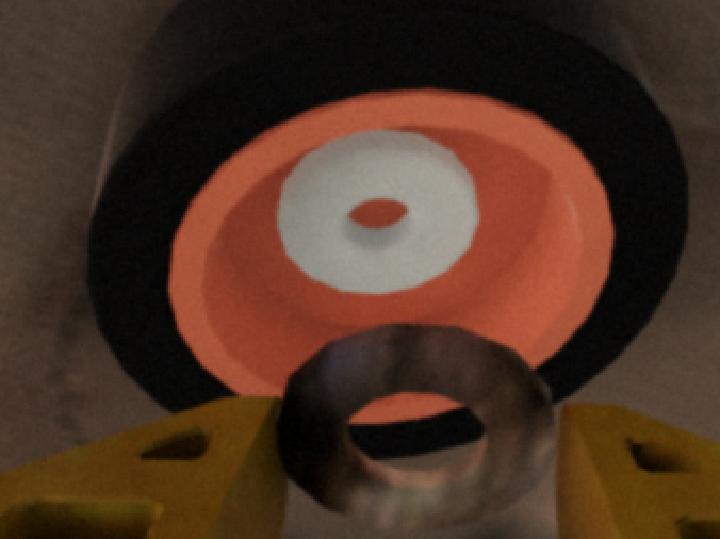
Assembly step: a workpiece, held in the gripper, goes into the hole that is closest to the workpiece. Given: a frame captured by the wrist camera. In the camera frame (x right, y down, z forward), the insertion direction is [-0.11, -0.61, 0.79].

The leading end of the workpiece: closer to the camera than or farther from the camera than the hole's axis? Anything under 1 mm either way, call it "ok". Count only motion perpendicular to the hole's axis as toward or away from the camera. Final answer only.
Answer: closer
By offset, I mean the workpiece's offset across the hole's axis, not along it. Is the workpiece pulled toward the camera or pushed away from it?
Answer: pulled
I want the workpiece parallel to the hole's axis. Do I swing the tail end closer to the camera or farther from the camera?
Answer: farther
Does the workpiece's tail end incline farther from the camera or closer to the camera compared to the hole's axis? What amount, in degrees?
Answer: closer, 6.7 degrees
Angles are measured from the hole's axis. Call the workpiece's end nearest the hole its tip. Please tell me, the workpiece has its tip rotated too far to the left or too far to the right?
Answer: Too far to the right.
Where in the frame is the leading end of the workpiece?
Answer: (415, 424)
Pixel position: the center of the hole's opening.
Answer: (392, 282)
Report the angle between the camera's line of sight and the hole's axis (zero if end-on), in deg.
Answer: 47.5 degrees
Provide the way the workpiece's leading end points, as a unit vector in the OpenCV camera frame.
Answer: [0.02, -0.53, 0.85]
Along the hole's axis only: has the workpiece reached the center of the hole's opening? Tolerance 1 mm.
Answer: no
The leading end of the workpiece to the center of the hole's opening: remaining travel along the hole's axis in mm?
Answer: 21 mm
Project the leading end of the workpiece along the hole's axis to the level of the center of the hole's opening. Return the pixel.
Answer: (394, 260)
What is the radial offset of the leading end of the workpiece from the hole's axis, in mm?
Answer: 4 mm
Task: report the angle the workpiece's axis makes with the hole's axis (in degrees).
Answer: 9.7 degrees
